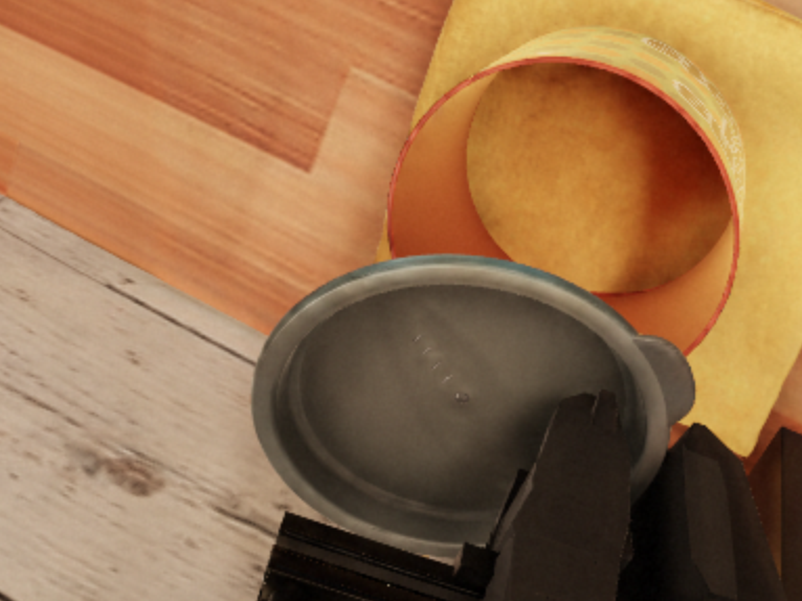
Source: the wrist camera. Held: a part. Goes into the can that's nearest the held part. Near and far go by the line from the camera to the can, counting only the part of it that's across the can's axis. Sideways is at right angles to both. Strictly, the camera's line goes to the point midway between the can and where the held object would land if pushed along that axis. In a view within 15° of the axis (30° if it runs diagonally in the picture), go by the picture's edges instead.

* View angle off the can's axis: 20°
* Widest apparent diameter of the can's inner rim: 348 px
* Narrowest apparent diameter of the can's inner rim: 325 px

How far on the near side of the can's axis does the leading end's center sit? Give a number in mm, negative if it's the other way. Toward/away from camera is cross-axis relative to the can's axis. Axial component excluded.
-22

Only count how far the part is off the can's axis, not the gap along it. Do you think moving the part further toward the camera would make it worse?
No
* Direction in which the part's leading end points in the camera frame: [-0.02, -0.70, 0.72]

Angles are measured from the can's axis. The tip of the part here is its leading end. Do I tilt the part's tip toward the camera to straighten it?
No.
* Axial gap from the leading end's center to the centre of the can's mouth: 29 mm
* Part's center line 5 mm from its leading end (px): x=459, y=424
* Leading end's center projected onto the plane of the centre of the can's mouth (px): x=502, y=333
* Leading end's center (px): x=461, y=402
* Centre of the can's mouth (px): x=558, y=235

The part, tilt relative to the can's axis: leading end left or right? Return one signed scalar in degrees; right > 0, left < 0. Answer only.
-18
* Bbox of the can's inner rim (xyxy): [393, 63, 733, 393]
